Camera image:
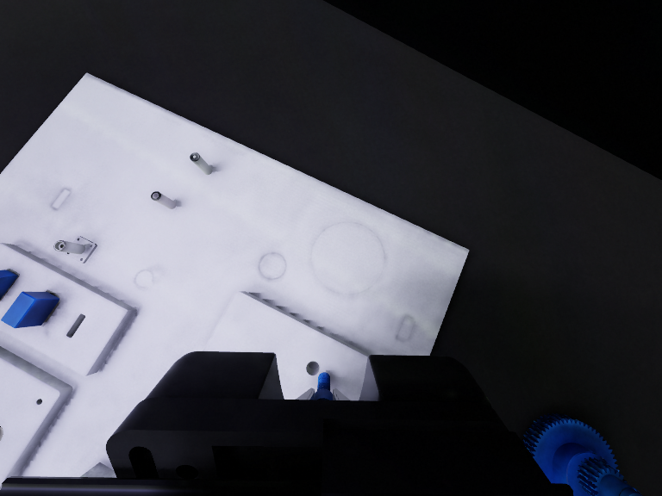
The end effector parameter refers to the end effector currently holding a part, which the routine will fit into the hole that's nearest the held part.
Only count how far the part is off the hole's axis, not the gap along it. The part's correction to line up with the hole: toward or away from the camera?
Toward

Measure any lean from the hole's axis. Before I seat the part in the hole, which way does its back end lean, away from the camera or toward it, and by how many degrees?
Away from the camera, by 15.5 degrees.

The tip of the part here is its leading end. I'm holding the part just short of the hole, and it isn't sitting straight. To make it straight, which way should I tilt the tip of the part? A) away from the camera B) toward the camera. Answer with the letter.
A

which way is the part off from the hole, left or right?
right
